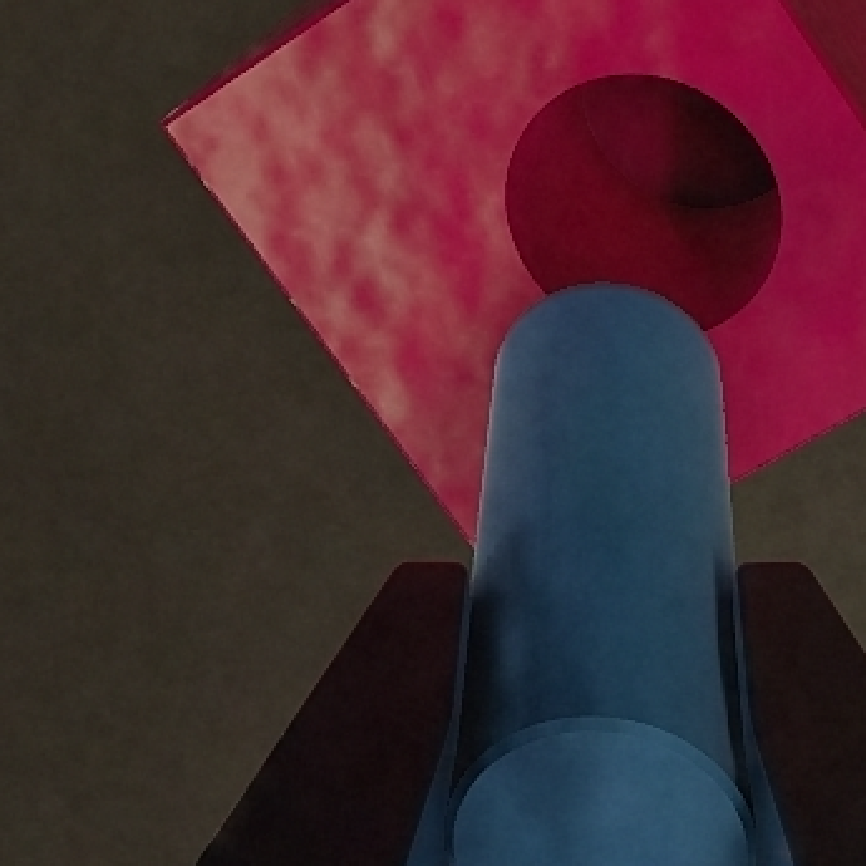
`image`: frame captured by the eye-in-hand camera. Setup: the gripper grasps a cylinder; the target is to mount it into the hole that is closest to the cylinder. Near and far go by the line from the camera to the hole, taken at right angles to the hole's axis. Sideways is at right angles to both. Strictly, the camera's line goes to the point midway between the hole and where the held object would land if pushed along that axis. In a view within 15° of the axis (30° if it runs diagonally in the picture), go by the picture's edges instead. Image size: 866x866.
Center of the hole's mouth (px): (641, 210)
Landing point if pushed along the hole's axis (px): (633, 323)
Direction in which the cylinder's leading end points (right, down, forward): [0.03, -0.45, 0.89]

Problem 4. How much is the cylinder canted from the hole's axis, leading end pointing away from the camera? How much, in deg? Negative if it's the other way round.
-1

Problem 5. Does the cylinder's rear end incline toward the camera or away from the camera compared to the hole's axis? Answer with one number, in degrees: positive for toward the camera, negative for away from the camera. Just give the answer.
-1
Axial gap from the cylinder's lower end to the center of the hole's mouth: 11.2 mm
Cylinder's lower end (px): (607, 382)

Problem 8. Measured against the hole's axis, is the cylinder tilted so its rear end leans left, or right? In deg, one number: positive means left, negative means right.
-11

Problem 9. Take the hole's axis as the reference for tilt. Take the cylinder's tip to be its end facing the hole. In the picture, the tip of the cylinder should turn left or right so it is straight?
right
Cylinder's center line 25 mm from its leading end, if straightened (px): (536, 542)
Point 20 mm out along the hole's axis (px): (592, 309)

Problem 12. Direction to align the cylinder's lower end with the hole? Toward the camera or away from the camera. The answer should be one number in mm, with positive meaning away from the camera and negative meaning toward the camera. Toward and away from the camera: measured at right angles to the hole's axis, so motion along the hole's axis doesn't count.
-8.6

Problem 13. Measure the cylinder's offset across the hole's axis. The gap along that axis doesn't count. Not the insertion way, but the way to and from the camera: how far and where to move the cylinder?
8.6 mm closer to the camera
